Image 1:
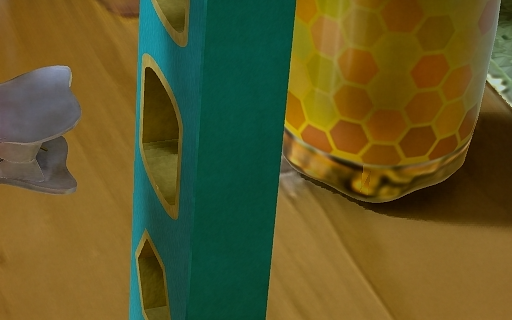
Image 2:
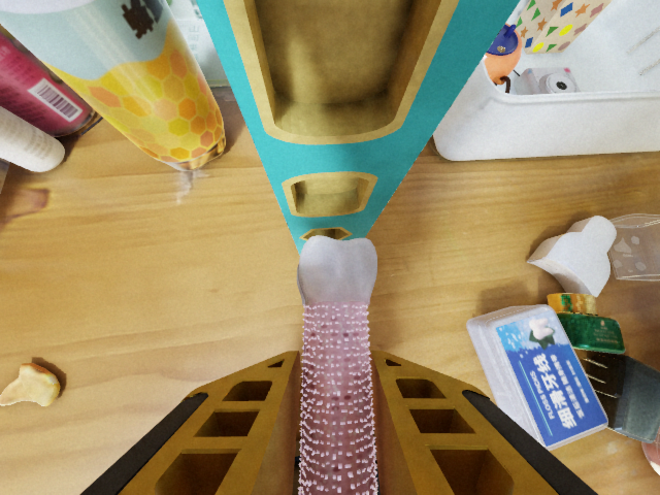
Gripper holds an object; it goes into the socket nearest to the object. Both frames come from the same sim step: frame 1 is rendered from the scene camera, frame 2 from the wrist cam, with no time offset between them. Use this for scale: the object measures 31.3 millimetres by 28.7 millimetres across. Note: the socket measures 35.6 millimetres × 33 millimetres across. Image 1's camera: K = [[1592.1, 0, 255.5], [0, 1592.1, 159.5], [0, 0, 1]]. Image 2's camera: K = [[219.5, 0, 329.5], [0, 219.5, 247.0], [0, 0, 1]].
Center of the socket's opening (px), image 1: (159, 136)
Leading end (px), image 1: (74, 128)
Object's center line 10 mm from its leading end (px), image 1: (39, 131)
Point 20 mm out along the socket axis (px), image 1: (92, 145)
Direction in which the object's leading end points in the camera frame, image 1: [0.96, -0.08, 0.26]
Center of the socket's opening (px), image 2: (329, 198)
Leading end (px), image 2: (333, 247)
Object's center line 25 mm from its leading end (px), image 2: (334, 309)
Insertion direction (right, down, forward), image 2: [-0.09, -0.96, 0.25]
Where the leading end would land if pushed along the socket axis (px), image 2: (328, 192)
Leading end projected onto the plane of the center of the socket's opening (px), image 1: (159, 117)

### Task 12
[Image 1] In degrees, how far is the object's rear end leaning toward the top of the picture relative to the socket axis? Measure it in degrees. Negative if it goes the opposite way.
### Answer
3

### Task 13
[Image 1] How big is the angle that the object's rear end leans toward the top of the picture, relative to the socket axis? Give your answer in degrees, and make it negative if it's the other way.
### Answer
3

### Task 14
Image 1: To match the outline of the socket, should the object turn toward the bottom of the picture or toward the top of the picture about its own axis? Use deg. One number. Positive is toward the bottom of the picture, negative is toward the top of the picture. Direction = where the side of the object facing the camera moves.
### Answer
-8

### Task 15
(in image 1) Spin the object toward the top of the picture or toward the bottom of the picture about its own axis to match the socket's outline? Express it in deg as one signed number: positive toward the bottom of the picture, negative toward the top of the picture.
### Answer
-8

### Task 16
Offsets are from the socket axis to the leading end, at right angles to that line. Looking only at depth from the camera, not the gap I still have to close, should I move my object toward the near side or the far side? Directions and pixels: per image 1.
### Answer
Toward the far side.

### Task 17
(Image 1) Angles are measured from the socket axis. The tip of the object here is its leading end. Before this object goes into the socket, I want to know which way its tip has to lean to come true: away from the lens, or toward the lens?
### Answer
Away from the lens
